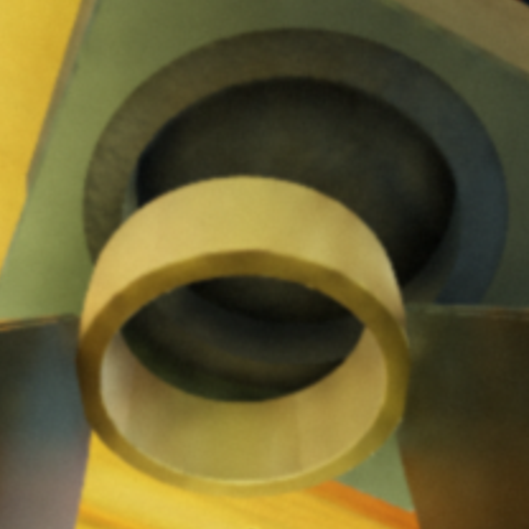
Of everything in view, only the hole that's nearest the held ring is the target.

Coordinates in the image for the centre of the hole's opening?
(286, 239)
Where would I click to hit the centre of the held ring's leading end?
(241, 311)
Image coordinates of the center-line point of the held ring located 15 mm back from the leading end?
(241, 390)
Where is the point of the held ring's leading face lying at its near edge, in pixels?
(256, 175)
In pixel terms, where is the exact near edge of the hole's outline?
(311, 77)
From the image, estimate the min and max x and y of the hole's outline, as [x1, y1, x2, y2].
[122, 76, 461, 364]
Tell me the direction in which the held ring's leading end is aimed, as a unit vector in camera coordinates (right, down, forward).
[0.05, -0.67, 0.74]
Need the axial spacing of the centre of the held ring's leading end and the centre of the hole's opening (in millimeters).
3.0 mm
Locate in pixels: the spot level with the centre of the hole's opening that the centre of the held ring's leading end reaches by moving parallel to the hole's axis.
(243, 297)
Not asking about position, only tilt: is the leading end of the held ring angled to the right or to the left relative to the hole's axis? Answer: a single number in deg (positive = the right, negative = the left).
-6
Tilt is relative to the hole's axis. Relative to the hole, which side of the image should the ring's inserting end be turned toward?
Right
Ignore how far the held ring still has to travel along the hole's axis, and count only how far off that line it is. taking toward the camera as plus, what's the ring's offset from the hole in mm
-9.9 mm
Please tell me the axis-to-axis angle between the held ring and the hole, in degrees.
6°
